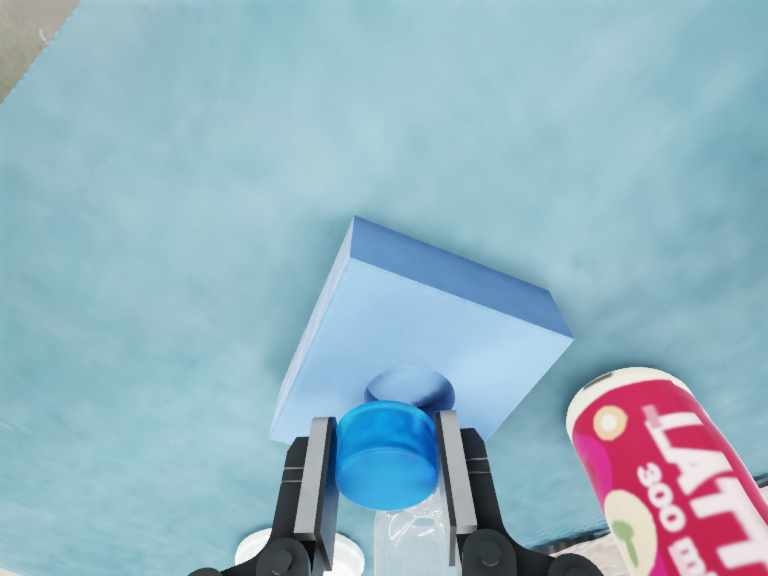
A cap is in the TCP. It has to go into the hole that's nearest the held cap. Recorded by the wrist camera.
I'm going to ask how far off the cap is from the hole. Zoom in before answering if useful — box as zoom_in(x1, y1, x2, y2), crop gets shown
zoom_in(250, 290, 470, 510)
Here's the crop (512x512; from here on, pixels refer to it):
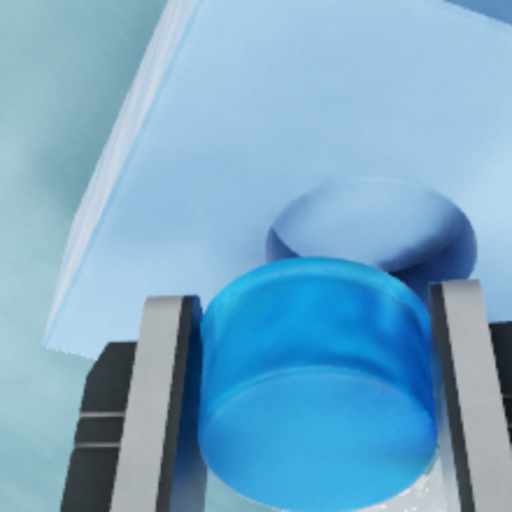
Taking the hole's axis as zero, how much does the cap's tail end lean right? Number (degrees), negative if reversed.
0.6
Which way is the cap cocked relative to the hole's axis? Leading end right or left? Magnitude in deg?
Left, 0.6°
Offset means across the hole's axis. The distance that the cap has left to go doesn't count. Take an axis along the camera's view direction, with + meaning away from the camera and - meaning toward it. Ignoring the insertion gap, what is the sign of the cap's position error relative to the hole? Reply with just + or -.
-
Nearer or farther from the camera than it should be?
nearer
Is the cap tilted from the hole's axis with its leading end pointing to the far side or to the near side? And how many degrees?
Far side, 1.2°
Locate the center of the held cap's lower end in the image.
x=316, y=335
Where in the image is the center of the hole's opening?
x=371, y=254
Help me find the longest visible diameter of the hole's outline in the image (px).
213 px
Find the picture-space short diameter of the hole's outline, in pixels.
146 px
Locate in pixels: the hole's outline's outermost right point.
x=478, y=251
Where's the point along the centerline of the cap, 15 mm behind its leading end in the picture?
x=318, y=431
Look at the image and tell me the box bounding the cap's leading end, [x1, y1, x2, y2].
[199, 252, 434, 408]
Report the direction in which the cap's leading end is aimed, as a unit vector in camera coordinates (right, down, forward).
[-0.01, -0.54, 0.84]
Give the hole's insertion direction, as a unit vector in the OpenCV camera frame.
[0.00, -0.56, 0.83]
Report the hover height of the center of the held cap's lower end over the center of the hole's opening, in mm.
20.8 mm
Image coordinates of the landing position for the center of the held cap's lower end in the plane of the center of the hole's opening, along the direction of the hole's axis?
x=315, y=224
